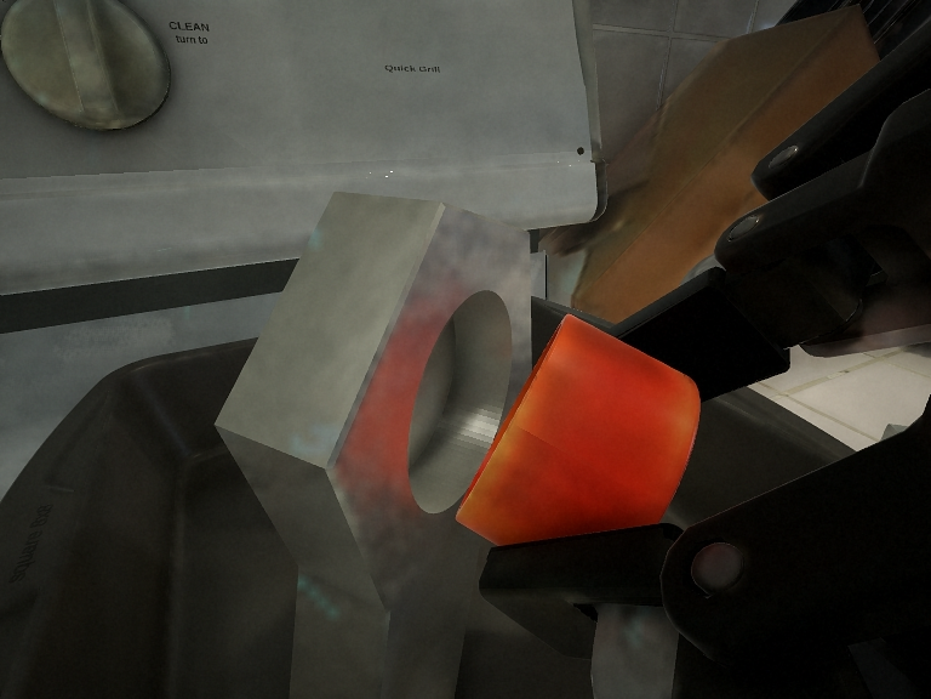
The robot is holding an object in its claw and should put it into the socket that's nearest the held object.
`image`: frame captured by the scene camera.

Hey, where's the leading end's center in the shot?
(511, 413)
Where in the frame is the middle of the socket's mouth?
(469, 401)
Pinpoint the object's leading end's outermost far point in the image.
(512, 406)
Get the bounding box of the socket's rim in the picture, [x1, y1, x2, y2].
[407, 290, 511, 513]
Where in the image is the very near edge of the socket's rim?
(418, 387)
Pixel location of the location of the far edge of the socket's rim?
(502, 411)
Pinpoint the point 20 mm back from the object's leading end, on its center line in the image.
(607, 468)
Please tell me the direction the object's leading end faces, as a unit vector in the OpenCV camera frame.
[-0.87, -0.48, 0.12]
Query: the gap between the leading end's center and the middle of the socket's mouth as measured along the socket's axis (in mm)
9.0 mm
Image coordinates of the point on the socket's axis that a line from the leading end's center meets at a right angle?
(512, 413)
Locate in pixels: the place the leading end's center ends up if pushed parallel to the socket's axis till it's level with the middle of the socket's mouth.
(468, 401)
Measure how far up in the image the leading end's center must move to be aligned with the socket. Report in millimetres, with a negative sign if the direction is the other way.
+0.1
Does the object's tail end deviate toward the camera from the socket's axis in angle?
no
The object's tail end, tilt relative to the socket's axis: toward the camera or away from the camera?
away
